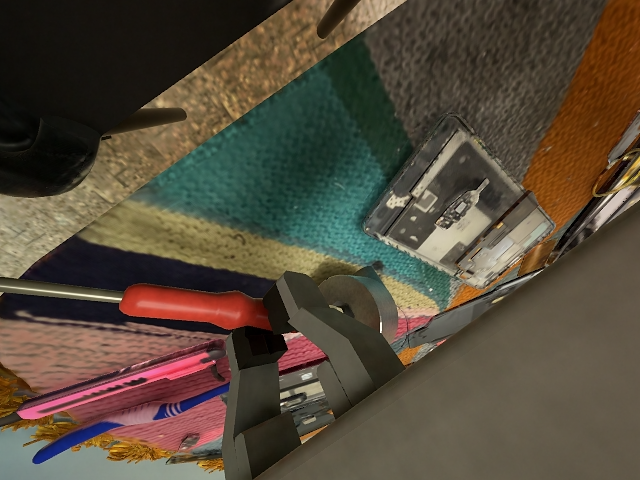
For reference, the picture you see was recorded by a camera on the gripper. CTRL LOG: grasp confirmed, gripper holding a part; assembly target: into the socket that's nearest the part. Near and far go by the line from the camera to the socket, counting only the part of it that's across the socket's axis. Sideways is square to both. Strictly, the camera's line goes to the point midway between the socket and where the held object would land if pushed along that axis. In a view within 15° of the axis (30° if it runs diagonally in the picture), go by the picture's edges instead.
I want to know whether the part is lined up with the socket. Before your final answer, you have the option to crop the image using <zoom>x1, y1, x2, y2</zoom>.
<zoom>300, 270, 400, 370</zoom>
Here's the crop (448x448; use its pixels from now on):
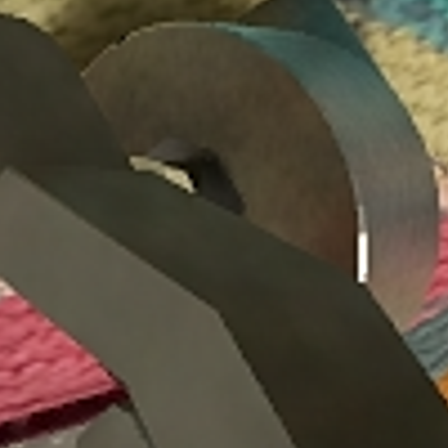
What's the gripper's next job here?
Tilt the part's rear end 10 degrees toward the bottom of the picture and 2 degrees toward the viewer, pivoting on its leading end. Then push it straight in.
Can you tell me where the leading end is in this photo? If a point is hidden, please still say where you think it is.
(155, 226)
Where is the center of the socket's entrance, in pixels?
(181, 213)
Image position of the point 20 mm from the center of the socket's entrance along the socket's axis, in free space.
(85, 232)
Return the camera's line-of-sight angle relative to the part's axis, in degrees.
39
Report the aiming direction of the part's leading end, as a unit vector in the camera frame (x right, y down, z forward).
[0.67, 0.33, 0.67]
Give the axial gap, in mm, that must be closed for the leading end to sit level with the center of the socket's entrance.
6 mm
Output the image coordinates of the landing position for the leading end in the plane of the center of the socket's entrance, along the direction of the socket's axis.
(181, 221)
